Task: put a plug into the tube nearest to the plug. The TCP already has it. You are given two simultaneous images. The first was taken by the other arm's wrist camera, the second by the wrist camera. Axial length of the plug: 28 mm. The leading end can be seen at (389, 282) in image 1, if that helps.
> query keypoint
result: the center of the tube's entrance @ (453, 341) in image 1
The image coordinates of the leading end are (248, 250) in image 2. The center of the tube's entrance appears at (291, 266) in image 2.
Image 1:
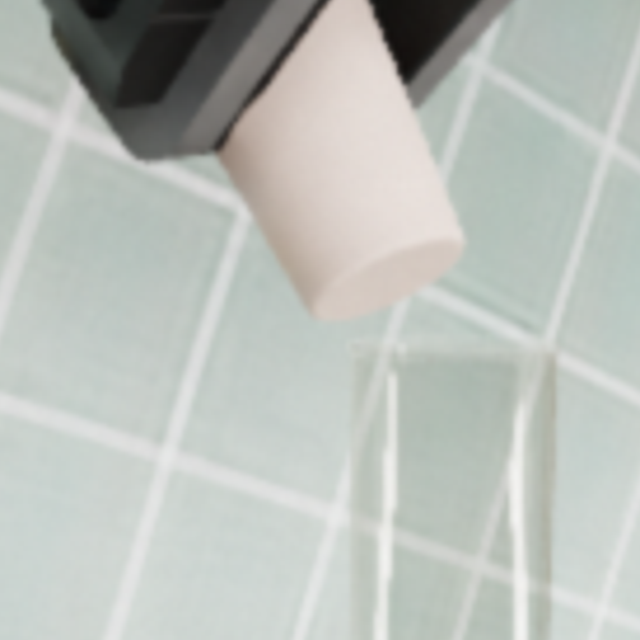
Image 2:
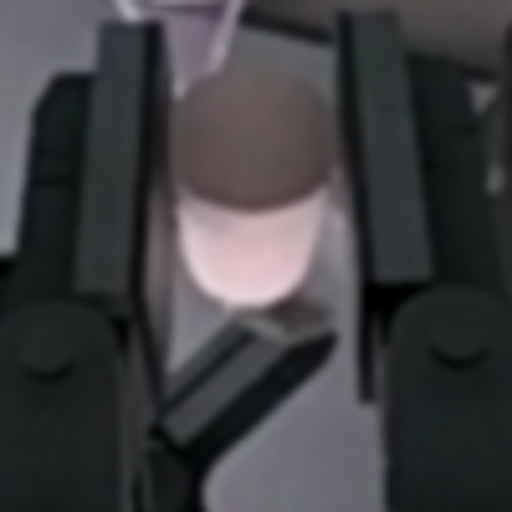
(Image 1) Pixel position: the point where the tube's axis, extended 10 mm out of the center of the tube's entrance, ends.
(455, 233)
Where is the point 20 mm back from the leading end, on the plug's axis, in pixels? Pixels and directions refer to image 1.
(299, 99)
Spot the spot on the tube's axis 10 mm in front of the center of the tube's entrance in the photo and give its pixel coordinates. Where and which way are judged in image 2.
(302, 271)
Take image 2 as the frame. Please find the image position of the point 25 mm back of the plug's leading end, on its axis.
(252, 146)
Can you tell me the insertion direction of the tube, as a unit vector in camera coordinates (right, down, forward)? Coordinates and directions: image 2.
[-0.09, 0.00, 1.00]
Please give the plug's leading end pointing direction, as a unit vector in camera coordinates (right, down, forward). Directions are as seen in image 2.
[0.00, 0.51, 0.86]
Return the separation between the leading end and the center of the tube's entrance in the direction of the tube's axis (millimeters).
5.5 mm
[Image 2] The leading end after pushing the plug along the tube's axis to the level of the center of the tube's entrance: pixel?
(243, 248)
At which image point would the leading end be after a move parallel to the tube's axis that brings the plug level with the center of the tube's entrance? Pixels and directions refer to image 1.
(388, 342)
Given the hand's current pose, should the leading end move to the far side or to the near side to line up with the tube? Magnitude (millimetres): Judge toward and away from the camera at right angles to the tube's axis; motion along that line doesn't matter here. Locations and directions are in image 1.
Far side, 3.1 mm
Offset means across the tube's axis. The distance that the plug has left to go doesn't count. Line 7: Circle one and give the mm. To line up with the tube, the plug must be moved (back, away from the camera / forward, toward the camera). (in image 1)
Back, away from the camera, 3.1 mm
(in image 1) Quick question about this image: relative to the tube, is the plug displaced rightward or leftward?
It's displaced leftward.
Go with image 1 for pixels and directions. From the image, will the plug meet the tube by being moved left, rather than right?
No
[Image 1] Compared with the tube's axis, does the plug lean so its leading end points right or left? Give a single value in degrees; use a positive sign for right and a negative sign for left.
25
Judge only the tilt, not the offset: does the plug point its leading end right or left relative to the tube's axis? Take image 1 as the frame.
Right
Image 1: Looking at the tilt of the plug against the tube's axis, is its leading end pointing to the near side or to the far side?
Near side
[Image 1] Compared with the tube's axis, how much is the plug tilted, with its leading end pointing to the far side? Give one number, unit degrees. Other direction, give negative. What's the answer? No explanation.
-19
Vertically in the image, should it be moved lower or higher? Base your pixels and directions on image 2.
Lower
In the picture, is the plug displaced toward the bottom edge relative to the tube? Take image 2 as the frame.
No
